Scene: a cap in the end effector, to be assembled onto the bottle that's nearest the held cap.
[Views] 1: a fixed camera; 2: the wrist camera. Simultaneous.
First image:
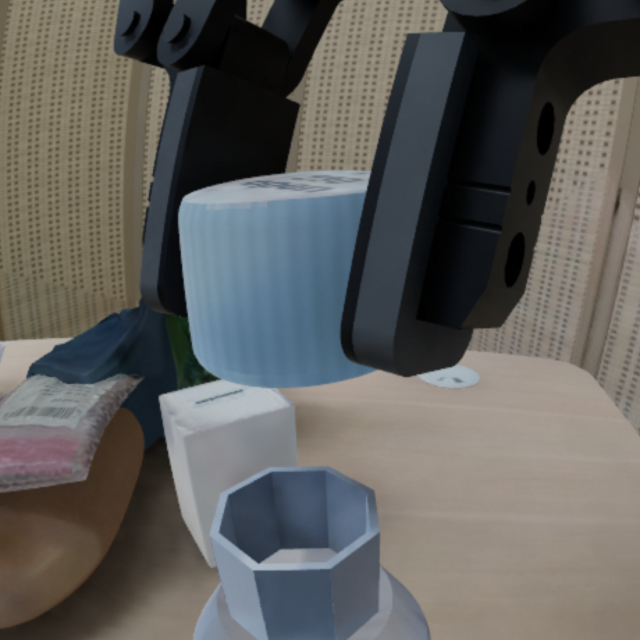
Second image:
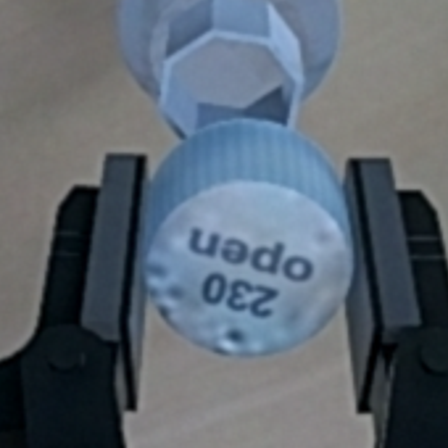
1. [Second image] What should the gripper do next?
Tilt the cap's back end 7° to the far side, pivoting on its leading end. Move the cap 2 mm left and 8 mm to the near side. Then push it straight on.
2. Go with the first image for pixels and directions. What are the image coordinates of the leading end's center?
(307, 333)
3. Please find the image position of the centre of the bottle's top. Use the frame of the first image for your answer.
(295, 511)
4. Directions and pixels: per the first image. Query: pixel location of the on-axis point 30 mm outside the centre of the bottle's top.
(286, 327)
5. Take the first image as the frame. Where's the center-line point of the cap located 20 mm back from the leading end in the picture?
(300, 198)
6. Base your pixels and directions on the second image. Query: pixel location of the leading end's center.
(245, 208)
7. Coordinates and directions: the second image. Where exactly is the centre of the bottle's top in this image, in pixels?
(229, 96)
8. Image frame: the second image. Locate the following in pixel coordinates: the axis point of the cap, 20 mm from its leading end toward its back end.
(248, 266)
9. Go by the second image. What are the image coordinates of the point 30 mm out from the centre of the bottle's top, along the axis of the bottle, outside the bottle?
(230, 181)
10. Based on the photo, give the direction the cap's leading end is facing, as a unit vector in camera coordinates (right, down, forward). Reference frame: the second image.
[-0.02, -0.30, 0.95]
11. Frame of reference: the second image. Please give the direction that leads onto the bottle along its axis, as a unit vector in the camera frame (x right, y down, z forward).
[-0.01, -0.41, 0.91]
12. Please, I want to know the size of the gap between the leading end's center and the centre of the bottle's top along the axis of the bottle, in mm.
27 mm
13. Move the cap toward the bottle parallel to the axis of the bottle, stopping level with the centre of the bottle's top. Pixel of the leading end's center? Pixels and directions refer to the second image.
(243, 131)
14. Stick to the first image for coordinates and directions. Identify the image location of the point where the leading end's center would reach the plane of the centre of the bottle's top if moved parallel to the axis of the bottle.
(311, 484)
